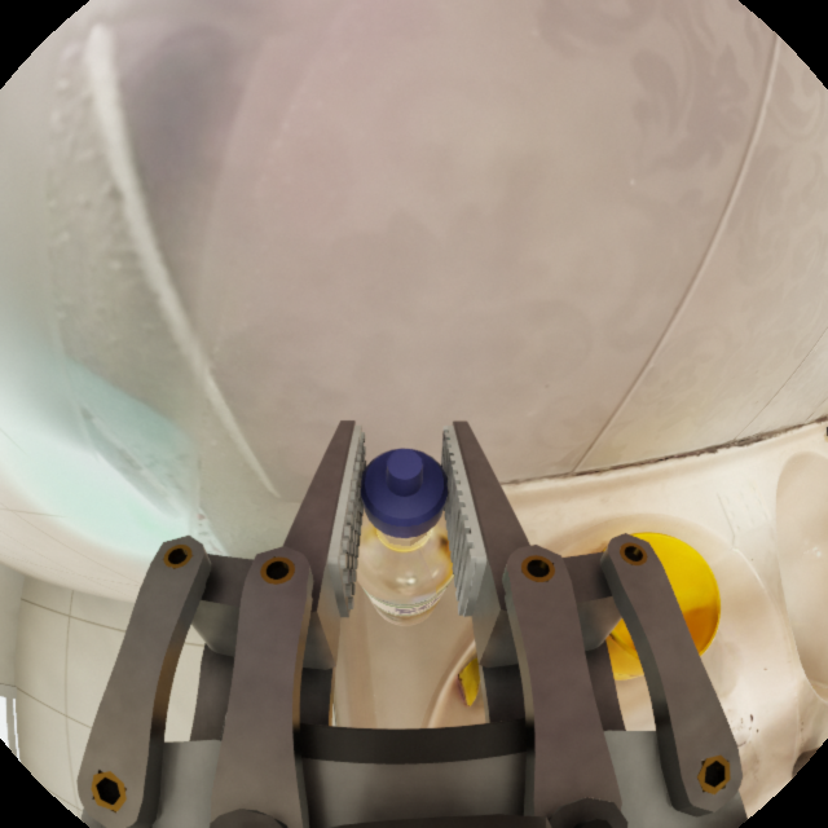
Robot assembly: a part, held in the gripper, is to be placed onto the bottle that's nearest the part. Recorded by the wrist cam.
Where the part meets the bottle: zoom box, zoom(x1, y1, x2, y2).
zoom(310, 430, 460, 580)
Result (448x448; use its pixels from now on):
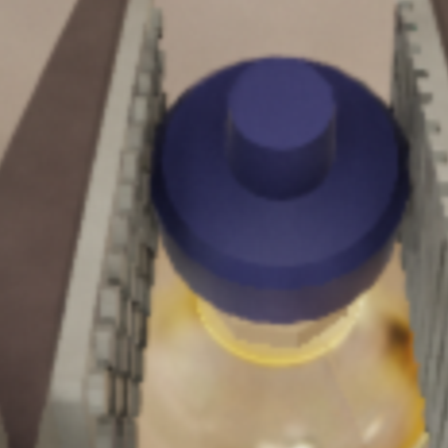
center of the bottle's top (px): [279, 258]
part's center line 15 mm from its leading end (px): [280, 141]
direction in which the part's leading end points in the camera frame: [-0.03, 0.62, 0.79]
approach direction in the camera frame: [-0.02, 0.61, 0.79]
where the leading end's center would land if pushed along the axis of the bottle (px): [280, 286]

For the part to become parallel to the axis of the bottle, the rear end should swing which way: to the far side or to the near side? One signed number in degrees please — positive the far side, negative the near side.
0

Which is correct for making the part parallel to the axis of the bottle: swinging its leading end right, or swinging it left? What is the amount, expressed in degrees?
1 degree right

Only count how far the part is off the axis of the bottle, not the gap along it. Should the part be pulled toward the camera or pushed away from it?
pushed

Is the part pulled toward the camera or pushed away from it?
pulled
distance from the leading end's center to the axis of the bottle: 4 mm
